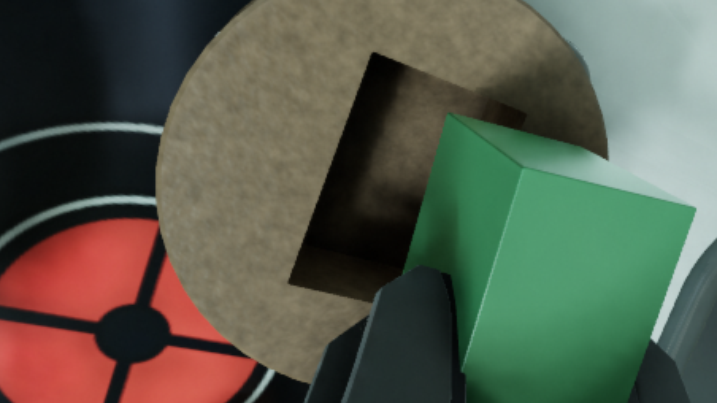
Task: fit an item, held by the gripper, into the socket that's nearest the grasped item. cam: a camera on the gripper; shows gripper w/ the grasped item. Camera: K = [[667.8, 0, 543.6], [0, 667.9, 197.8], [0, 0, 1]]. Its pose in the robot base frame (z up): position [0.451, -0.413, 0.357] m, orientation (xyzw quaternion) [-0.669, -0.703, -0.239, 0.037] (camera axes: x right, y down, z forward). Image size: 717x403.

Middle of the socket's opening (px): (411, 196)
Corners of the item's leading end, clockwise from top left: (447, 111), (582, 147), (521, 337), (388, 321)
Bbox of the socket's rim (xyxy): [286, 51, 527, 319]
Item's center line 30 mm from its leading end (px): (550, 305)
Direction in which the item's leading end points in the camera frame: [-0.37, -0.29, 0.88]
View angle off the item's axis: 26°
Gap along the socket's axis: 2 mm
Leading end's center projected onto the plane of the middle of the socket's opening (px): (484, 229)
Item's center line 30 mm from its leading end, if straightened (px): (551, 304)

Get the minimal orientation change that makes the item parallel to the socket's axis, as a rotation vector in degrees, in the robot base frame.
[0, 0, 0]

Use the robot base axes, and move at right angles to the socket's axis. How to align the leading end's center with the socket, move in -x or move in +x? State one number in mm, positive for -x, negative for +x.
6

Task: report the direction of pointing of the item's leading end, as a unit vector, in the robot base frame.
[0.00, 0.00, -1.00]

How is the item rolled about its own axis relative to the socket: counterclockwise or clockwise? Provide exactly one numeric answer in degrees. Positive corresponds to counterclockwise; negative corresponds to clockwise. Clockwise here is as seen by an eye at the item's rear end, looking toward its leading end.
6

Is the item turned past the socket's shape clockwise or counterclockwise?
counterclockwise

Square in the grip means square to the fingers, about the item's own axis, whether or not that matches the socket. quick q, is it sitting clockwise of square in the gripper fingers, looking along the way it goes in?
no

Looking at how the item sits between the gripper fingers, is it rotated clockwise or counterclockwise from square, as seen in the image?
Counterclockwise

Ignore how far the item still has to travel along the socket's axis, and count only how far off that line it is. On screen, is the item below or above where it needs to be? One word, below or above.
below

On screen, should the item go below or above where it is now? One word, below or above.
above

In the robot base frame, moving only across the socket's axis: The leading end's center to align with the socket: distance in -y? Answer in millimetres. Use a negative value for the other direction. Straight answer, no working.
14

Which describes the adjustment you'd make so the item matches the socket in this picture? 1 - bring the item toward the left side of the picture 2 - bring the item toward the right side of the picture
1

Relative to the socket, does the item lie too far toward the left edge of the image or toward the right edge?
It lies too far toward the right edge.

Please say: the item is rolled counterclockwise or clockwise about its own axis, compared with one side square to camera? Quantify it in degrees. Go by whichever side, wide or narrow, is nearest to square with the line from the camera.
Counterclockwise, 35°

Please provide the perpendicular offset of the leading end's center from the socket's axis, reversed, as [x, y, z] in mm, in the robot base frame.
[-6.4, -13.5, 0.0]
